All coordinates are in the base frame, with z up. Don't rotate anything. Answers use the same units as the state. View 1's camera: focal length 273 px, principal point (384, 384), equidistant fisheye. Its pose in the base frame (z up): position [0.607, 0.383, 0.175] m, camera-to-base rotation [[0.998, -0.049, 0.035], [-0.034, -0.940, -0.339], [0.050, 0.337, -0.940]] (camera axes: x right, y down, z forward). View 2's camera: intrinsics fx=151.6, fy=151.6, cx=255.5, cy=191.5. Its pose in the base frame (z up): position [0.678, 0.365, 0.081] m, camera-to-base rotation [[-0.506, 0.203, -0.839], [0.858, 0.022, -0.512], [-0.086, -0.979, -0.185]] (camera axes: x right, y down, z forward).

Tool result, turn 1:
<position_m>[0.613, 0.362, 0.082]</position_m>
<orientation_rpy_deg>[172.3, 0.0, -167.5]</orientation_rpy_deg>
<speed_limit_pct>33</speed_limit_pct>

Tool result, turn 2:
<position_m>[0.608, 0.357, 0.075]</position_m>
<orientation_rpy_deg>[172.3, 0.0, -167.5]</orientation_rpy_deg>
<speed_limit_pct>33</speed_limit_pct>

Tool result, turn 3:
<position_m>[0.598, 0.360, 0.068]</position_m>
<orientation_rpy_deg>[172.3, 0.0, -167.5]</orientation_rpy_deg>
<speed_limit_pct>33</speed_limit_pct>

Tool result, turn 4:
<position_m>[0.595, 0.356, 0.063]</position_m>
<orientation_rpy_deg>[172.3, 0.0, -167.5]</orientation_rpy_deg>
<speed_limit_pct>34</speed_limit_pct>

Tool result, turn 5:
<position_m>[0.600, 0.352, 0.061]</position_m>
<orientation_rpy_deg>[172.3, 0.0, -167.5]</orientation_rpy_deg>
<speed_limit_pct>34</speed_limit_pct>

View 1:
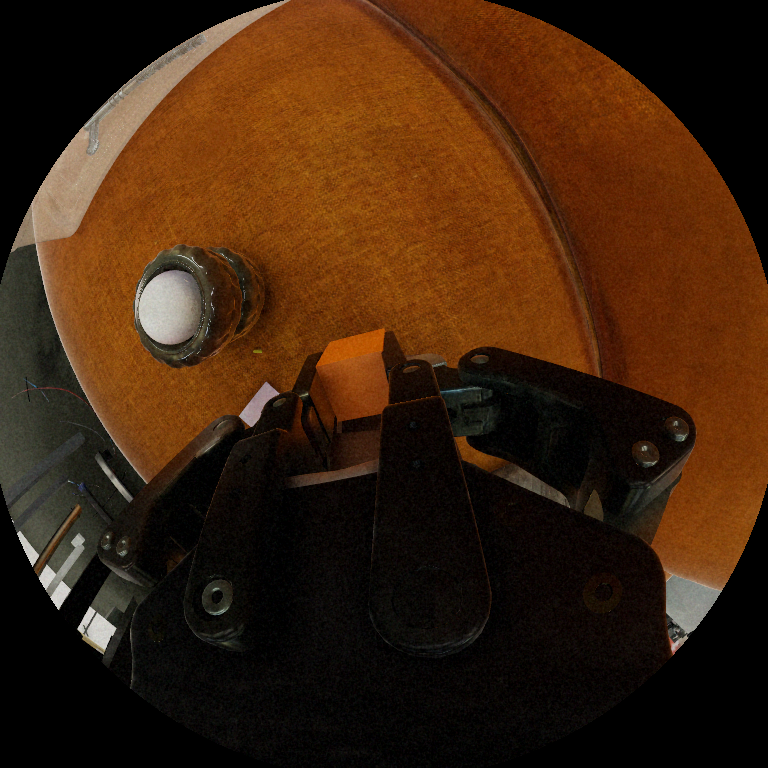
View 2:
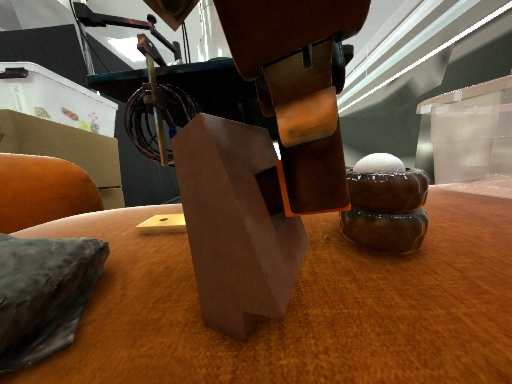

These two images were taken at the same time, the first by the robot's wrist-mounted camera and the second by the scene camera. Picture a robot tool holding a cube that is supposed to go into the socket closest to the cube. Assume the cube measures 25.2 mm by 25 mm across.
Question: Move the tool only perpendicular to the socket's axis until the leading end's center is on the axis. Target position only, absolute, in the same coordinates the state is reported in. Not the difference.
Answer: [0.600, 0.353, 0.059]
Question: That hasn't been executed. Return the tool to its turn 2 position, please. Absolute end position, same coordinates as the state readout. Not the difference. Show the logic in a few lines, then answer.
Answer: Now at [0.600, 0.352, 0.061]
Move by [0.008, 0.005, 0.014]
x: 0.600 + 0.008 = 0.608
y: 0.352 + 0.005 = 0.357
z: 0.061 + 0.014 = 0.075
So: [0.608, 0.357, 0.075]
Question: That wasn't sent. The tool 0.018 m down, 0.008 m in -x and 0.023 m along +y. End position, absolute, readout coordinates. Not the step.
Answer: [0.592, 0.375, 0.043]
